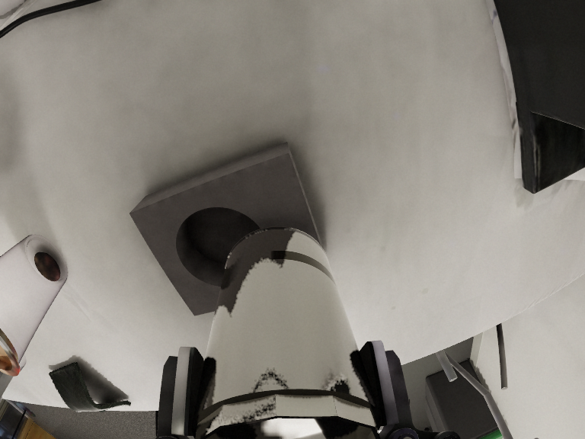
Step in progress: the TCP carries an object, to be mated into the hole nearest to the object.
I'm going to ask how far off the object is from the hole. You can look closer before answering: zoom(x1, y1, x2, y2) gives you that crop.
zoom(120, 99, 460, 439)
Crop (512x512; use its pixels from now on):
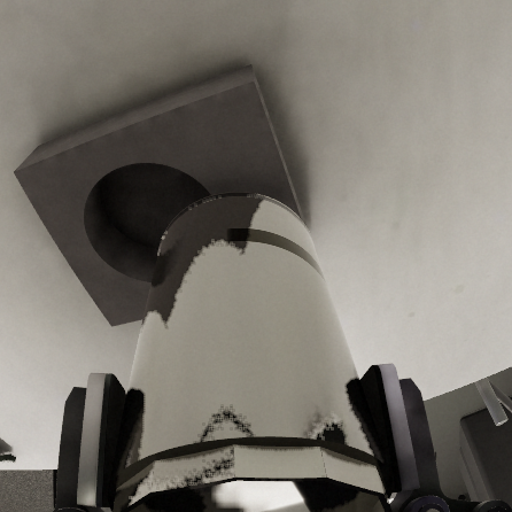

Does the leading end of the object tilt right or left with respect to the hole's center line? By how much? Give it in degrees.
0.2° left

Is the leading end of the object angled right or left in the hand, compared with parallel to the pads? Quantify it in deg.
0.2° left

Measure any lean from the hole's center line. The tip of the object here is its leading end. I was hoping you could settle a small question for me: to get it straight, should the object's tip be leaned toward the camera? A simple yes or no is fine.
Yes

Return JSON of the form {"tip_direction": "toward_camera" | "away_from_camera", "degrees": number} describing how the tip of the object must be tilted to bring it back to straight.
{"tip_direction": "toward_camera", "degrees": 5.3}

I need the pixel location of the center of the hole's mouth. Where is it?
[151, 227]

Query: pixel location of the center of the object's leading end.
[236, 264]

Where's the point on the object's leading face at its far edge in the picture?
[225, 324]

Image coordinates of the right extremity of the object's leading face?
[313, 272]

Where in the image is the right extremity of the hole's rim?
[222, 237]

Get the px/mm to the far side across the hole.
1.6

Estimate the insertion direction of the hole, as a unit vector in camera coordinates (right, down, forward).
[-0.05, -0.45, 0.89]

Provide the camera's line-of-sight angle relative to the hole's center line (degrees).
34.3

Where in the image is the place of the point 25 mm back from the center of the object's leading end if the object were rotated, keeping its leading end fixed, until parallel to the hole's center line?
[237, 300]
